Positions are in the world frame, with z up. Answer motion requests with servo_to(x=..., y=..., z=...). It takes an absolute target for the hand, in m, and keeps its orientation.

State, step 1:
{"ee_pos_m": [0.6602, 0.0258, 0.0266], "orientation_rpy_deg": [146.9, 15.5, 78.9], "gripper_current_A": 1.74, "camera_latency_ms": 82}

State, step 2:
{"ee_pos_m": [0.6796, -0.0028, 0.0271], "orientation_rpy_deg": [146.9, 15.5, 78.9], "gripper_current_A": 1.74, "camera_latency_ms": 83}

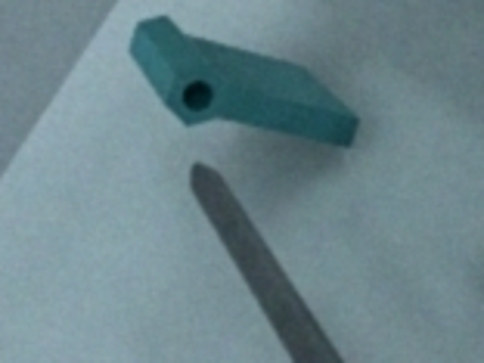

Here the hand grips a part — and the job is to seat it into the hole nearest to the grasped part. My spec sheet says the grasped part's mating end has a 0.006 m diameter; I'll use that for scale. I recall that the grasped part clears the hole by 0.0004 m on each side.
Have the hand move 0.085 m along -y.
servo_to(x=0.6796, y=-0.0878, z=0.0271)
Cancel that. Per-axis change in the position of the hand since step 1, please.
[0.0194, -0.0286, 0.0005]
